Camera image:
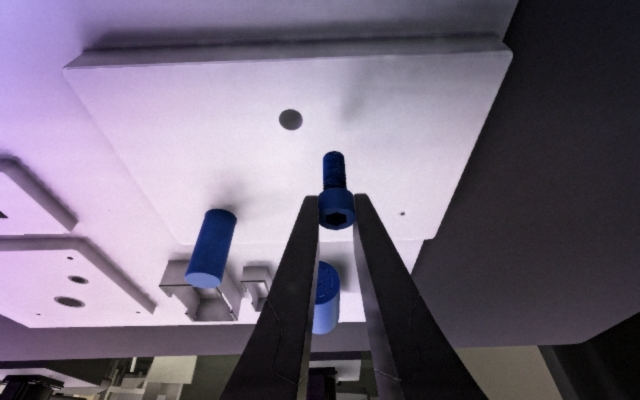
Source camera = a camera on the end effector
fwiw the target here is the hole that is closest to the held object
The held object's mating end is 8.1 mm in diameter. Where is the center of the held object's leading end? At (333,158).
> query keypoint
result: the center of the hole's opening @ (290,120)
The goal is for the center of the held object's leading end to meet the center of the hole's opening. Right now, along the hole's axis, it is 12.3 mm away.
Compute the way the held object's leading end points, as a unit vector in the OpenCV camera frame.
[-0.01, -0.77, 0.64]
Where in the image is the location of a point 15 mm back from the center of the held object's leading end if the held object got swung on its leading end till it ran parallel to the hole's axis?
(335,186)
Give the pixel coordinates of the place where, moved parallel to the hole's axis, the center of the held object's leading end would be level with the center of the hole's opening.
(332,138)
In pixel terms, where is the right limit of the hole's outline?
(302,120)
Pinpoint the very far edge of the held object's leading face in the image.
(332,166)
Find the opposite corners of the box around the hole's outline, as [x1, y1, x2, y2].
[279, 109, 302, 129]
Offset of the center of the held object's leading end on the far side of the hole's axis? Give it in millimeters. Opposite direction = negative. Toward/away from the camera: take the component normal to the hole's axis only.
8
